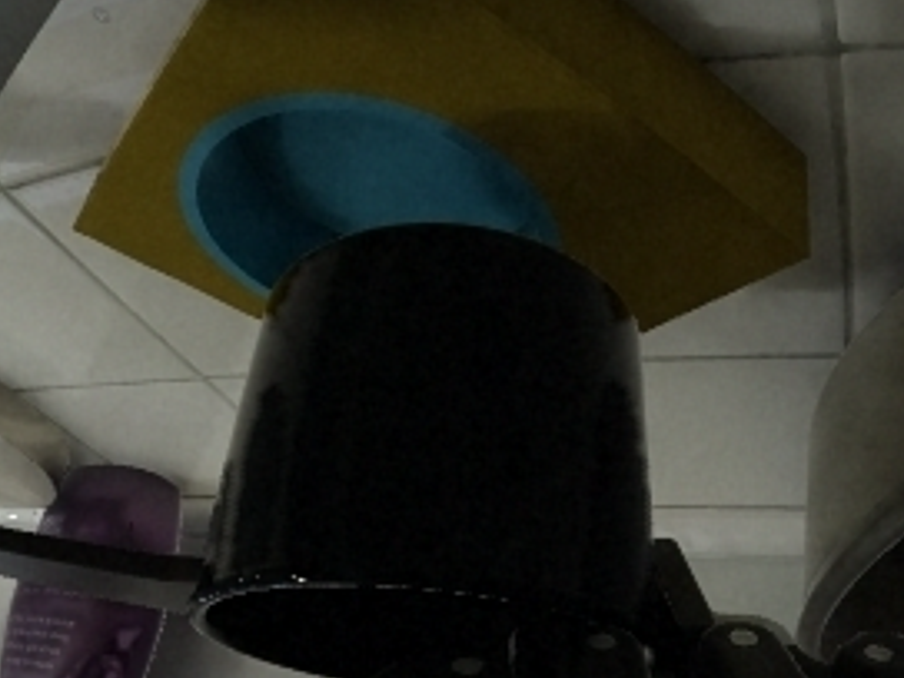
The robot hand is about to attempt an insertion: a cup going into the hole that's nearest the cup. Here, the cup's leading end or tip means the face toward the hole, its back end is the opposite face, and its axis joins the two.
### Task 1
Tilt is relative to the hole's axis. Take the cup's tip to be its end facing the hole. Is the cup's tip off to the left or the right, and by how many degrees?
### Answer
The left, 5°
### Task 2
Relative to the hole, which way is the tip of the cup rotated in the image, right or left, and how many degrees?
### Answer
Left, 5 degrees
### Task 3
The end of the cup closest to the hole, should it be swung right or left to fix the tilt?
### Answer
It should be swung right.
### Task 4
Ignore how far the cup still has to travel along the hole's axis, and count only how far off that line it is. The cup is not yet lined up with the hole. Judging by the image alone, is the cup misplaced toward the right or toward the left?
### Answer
Toward the right
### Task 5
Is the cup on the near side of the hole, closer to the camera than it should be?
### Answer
Yes
